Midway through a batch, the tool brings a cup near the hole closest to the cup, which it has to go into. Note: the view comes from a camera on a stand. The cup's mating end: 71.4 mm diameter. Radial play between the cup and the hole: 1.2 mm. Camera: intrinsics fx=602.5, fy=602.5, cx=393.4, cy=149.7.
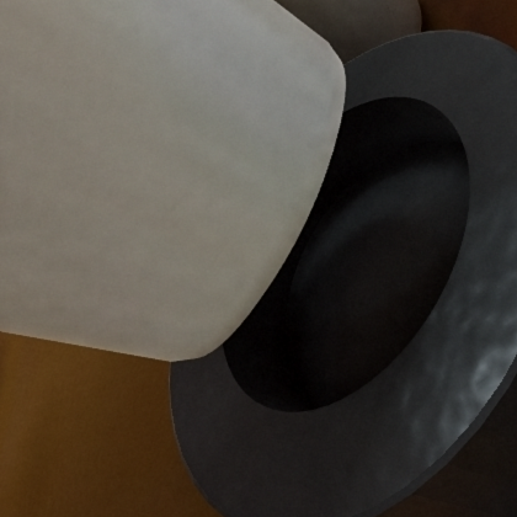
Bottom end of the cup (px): (261, 197)
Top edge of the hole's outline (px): (412, 98)
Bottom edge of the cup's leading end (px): (186, 348)
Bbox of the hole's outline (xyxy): [220, 96, 469, 411]
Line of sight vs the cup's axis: 74°
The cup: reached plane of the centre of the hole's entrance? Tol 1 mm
No
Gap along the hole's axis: 20.0 mm
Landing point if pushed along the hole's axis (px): (329, 237)
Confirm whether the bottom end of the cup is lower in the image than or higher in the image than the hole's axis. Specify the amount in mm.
Lower, 0.5 mm
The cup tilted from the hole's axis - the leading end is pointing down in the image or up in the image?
Up
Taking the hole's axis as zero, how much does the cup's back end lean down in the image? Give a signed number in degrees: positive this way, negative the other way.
6
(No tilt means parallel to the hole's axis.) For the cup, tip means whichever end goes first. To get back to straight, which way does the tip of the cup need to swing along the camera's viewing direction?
Away from the camera
